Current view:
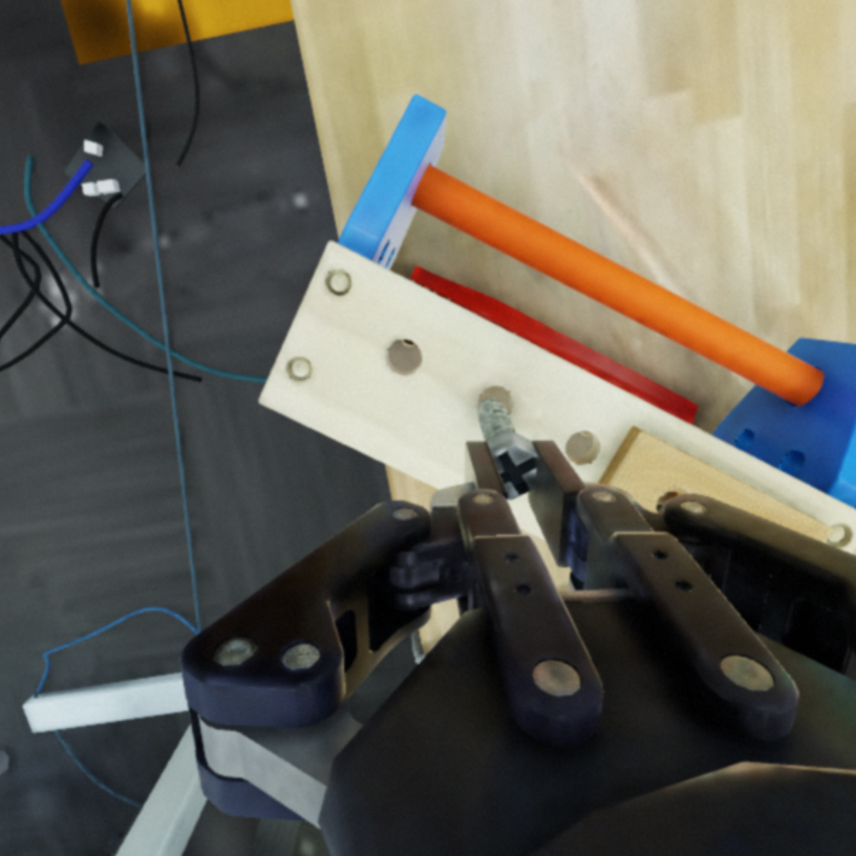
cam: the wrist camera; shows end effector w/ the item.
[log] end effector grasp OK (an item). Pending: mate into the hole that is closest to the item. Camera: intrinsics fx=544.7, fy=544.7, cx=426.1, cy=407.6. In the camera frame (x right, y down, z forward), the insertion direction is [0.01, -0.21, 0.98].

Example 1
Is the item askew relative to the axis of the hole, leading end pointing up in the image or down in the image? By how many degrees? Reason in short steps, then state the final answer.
Leading end at (489, 404)
50 mm back along its center line: (512, 471)
If it were straight, that would be at (505, 438)
The difference has a component of 33.7 px down in the image
At about 3.21 px/mm, that's 33.7 / 3.21 = 10.5 mm
Its tail end leans asin(10.5 / 50) = 12° that way, so its leading end points up in the image
Answer: 12 degrees up

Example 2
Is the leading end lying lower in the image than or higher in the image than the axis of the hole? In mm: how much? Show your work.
Leading end at (489, 404), hole at (495, 403)
Gap along the axis ≈ 5.9 mm
Pushed straight in, it lands at (487, 401)
Its miss has a component of 2.0 px up in the image
Scale that way ≈ 2.47 px/mm
Offset = 2.0 / 2.47 = 0.8 mm
Answer: 0.8 mm higher

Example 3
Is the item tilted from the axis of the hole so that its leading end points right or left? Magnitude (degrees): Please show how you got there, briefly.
Leading end at (489, 404)
50 mm back along its center line: (512, 471)
If it were straight, that would be at (505, 438)
The difference has a component of 8.2 px right
At about 3.35 px/mm, that's 8.2 / 3.35 = 2.4 mm
Its tail end leans asin(2.4 / 50) = 3° that way, so its leading end points left
Answer: 3 degrees left

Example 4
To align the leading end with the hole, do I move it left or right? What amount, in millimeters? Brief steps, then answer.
Leading end at (489, 404), hole at (495, 403)
Gap along the axis ≈ 5.9 mm
Pushed straight in, it lands at (487, 401)
Its miss has a component of 8.1 px left
Scale that way ≈ 2.52 px/mm
Offset = 8.1 / 2.52 = 3.2 mm
Answer: 3.2 mm right
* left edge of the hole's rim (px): (477, 403)
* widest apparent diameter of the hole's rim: 36 px
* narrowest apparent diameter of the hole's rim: 34 px
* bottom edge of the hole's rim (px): (495, 420)
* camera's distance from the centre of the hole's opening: 21.8 cm
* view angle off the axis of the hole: 13 degrees
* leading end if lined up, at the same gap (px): (497, 406)
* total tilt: 12 degrees
